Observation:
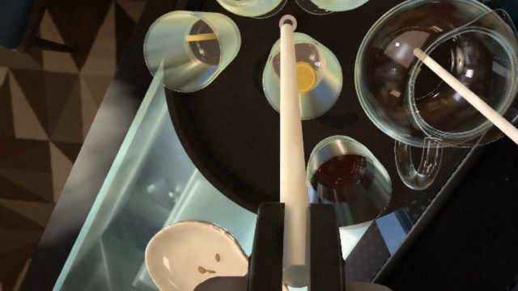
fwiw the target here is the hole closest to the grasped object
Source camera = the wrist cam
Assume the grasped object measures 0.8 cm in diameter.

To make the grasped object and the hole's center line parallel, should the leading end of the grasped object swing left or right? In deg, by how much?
1° right
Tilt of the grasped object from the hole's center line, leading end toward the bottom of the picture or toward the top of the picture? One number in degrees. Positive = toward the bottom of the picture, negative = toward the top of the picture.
-14
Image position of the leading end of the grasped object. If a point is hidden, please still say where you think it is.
[286, 30]
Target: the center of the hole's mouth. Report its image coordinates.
[288, 24]
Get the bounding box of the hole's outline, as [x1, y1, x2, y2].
[283, 19, 293, 29]
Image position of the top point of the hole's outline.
[288, 18]
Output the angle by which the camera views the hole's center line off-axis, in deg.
2
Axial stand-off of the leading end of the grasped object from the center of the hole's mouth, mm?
Hard to tell when looking along the axis: about 127 to 171 mm. A side view would help.
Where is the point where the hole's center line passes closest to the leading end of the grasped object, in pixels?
[288, 30]
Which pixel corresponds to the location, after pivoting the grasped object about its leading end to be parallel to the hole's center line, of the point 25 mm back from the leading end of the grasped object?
[286, 31]
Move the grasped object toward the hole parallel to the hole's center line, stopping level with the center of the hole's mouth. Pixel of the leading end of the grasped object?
[287, 23]
